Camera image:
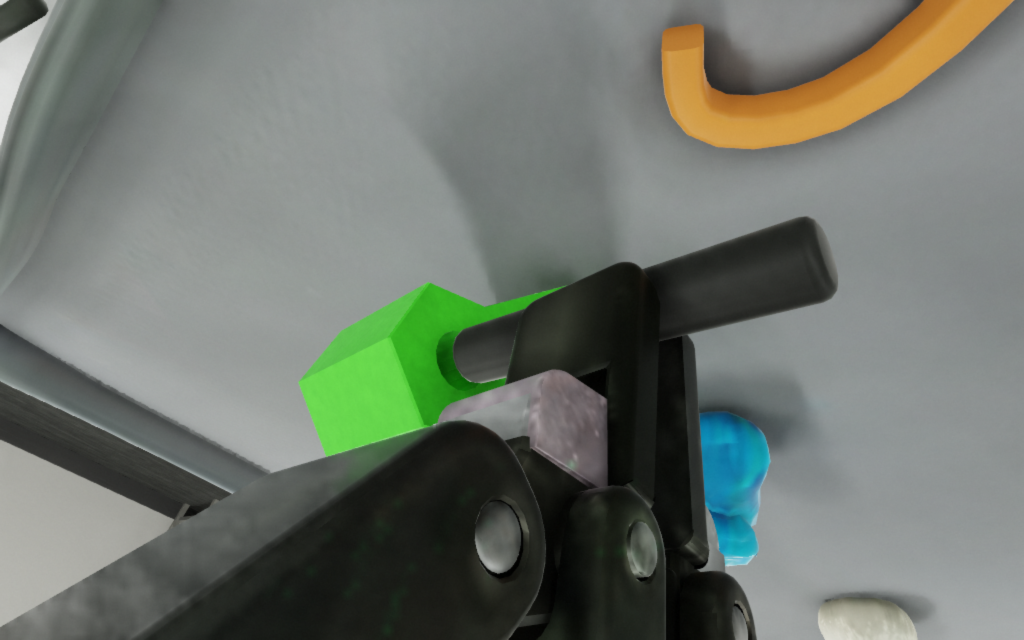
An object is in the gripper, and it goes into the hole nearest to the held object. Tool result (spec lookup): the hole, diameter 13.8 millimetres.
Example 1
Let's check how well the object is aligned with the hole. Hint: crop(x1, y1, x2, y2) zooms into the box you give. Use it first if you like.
crop(360, 280, 520, 440)
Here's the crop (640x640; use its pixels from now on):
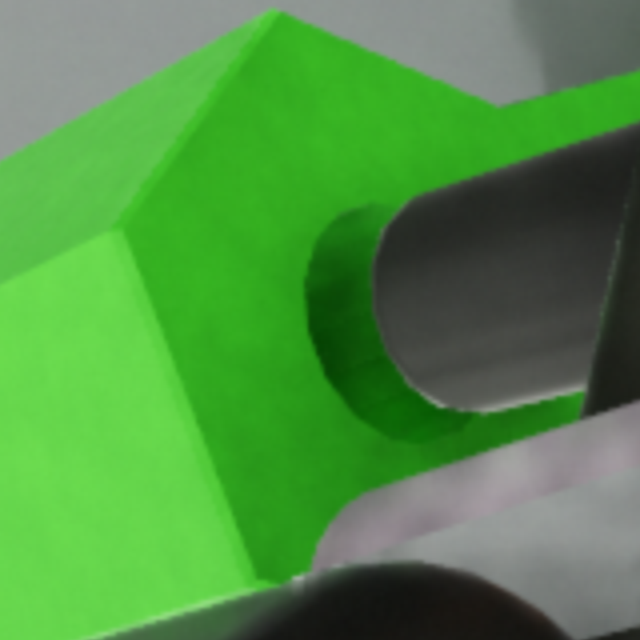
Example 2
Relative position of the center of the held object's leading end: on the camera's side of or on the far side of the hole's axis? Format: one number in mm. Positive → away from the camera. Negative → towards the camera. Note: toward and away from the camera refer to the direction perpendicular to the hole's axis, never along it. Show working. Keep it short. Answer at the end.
Leading end at (438, 306), hole at (401, 322)
Gap along the axis ≈ 6.9 mm
Pushed straight in, it lands at (351, 341)
Its miss has a component of 53.8 px towards the camera
Scale that way ≈ 12.9 px/mm
Offset = 53.8 / 12.9 = 4.2 mm
=> -4.2
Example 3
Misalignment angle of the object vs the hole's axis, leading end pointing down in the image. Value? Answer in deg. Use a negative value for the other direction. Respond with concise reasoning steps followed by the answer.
Leading end at (438, 306)
10 mm back along its center line: (578, 266)
If it were straight, that would be at (575, 251)
The difference has a component of 15.0 px down in the image
At about 20.21 px/mm, that's 15.0 / 20.21 = 0.7 mm
Its tail end leans asin(0.7 / 10) = 4° that way, so its leading end points up in the image
=> -4
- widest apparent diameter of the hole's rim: 250 px
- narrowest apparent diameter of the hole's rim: 174 px
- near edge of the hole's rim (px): (315, 356)
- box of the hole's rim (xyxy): [305, 201, 490, 445]
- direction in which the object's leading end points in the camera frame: [-0.74, 0.24, 0.63]
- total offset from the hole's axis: 4.2 mm
